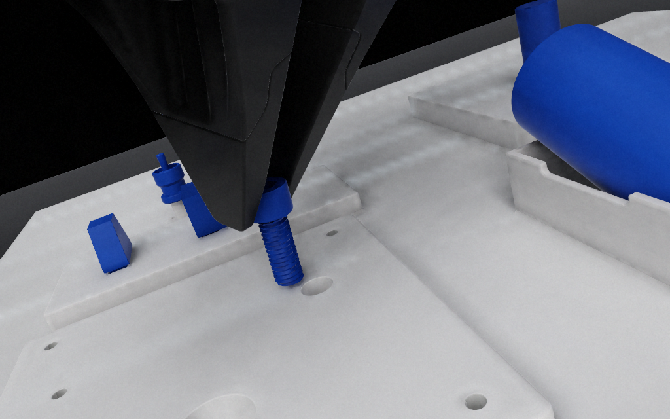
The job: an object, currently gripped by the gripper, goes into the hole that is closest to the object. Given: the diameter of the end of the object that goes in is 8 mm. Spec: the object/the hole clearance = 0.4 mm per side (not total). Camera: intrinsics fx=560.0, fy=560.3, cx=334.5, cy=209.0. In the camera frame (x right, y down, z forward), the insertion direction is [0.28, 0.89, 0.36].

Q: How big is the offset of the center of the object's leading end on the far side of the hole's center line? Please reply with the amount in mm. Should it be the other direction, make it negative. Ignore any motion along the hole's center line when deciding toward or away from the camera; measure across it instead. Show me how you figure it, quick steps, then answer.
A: Bottom at (289, 278), hole at (316, 285)
Gap along the axis ≈ 1.6 mm
Pushed straight in, it lands at (291, 283)
Its miss has a component of 10.6 px further from the camera
Scale that way ≈ 1.68 px/mm
Offset = 10.6 / 1.68 = 6.3 mm
=> +6.3

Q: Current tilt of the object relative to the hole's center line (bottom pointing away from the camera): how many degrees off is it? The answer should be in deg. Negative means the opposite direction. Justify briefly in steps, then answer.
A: If it were straight, the object would be seen about 64° from end-on
It's seen about 63° from end-on
Its tail end leans 64 - 63 = 1° nearer to the camera, so its bottom points further from the camera
=> +1

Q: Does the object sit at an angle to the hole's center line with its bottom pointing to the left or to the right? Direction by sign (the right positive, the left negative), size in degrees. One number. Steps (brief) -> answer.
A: Bottom at (289, 278)
20 mm back along its center line: (270, 214)
If it were straight, that would be at (266, 215)
The difference has a component of 4.9 px to the right
At about 3.79 px/mm, that's 4.9 / 3.79 = 1.3 mm
Its tail end leans asin(1.3 / 20) = 4° that way, so its bottom points to the left
=> -4

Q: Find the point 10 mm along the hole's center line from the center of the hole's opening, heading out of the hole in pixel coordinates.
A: (305, 253)

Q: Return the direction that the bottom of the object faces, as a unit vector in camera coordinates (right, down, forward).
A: [0.22, 0.90, 0.37]

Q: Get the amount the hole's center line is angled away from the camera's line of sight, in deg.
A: 62
